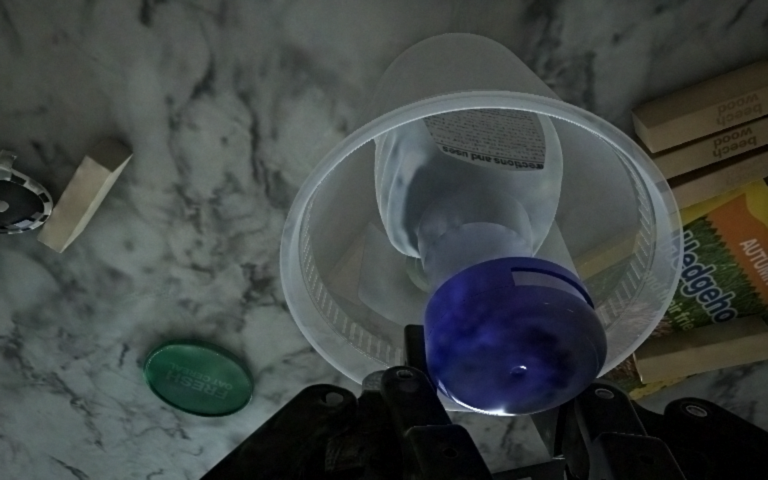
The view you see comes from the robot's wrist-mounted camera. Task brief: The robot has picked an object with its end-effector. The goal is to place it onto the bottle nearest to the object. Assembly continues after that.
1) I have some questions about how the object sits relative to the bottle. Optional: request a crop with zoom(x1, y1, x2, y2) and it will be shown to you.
zoom(330, 150, 620, 440)
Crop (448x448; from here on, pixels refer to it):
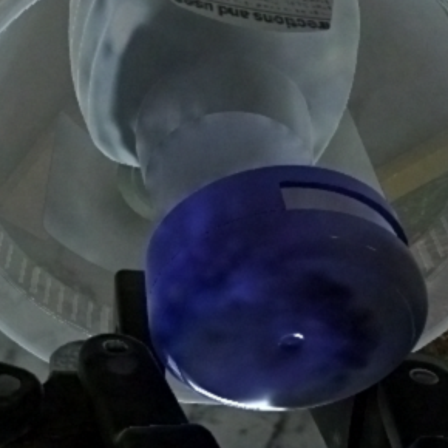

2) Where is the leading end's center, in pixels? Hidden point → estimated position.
(271, 261)

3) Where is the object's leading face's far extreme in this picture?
(282, 340)

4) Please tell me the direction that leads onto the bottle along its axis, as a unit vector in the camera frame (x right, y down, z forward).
[0.07, -0.56, 0.82]

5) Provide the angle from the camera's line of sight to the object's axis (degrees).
48°

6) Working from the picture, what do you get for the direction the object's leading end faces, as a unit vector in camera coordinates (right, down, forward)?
[0.01, -0.61, 0.79]

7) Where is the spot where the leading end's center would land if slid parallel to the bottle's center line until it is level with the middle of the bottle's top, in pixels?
(255, 176)

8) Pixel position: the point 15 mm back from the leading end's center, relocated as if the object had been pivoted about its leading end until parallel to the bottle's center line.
(285, 334)

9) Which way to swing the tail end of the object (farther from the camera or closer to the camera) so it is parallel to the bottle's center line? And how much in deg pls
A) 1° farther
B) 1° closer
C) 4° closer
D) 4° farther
C

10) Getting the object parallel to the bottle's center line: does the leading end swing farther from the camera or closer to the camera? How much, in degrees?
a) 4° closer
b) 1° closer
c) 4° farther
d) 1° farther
c

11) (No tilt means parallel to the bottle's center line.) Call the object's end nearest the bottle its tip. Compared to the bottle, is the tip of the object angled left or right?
Left.

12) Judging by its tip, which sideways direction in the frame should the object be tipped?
Right

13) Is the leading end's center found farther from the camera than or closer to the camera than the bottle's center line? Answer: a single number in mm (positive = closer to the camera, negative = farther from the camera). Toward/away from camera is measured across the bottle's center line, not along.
0

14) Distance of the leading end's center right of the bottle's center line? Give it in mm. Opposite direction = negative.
5

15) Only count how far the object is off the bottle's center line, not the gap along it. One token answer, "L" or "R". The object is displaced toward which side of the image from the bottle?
R
